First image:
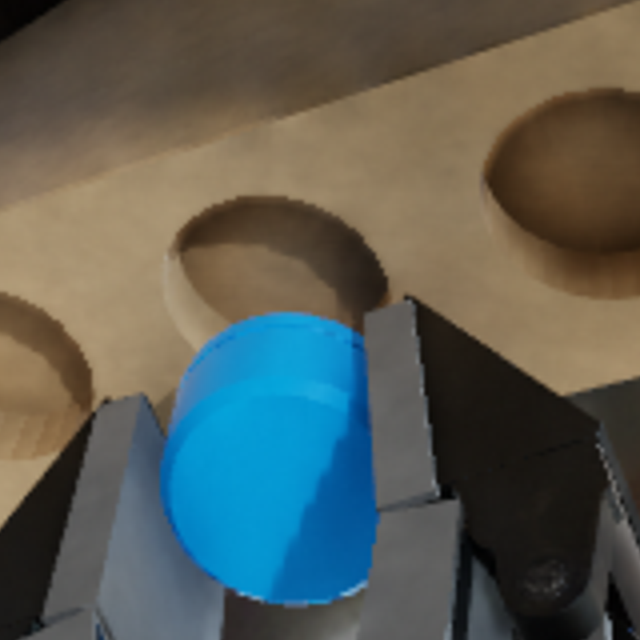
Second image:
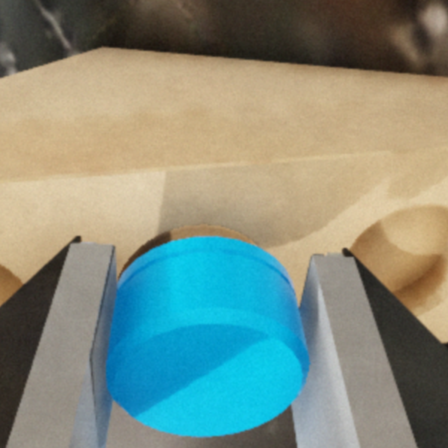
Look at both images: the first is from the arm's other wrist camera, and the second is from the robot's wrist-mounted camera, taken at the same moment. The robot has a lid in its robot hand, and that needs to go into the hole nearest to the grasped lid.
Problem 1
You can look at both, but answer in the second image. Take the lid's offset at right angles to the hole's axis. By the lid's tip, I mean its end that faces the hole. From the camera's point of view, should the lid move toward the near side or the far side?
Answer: Toward the far side.
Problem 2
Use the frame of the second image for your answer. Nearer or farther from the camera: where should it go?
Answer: farther
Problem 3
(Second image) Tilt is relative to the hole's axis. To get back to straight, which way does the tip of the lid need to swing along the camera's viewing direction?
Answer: Away from the camera
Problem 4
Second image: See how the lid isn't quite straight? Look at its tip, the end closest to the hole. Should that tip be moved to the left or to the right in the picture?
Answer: Left
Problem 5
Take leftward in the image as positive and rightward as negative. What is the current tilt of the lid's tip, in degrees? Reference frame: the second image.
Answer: -9°
